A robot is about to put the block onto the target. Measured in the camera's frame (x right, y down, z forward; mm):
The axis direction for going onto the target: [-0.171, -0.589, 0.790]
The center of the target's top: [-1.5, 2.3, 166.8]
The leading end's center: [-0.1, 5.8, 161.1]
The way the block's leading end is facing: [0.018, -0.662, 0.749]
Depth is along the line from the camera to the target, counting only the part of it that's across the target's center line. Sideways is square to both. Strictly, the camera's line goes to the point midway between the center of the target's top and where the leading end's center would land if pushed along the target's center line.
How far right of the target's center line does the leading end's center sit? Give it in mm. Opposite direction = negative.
0.4
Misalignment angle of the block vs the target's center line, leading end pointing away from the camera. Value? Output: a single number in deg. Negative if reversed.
-3
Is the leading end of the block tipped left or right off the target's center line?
Right
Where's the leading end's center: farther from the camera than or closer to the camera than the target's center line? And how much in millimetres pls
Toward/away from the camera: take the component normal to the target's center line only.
Closer, 0.5 mm
